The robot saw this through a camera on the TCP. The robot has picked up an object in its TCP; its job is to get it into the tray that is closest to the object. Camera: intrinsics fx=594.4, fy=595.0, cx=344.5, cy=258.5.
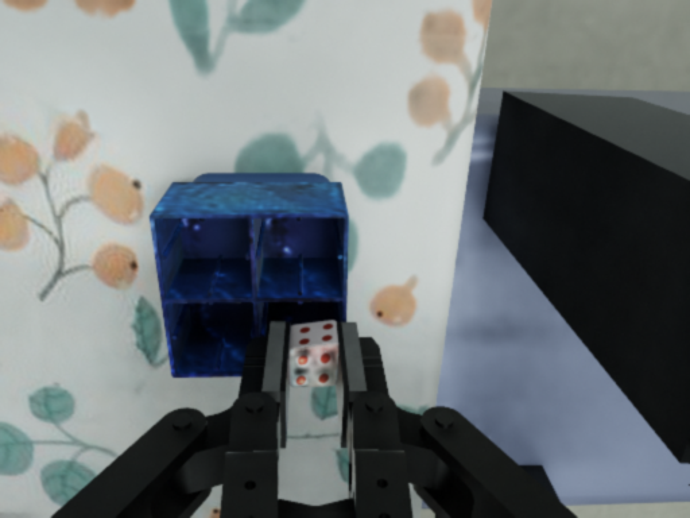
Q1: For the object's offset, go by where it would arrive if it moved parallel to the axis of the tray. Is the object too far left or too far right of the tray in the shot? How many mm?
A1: Right, 4 mm

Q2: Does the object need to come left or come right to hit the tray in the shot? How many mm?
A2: Left, 4 mm

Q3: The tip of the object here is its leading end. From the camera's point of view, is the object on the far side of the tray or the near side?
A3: The near side

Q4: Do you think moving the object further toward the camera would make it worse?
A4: Yes

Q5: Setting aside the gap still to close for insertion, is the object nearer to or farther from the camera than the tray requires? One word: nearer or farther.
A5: nearer
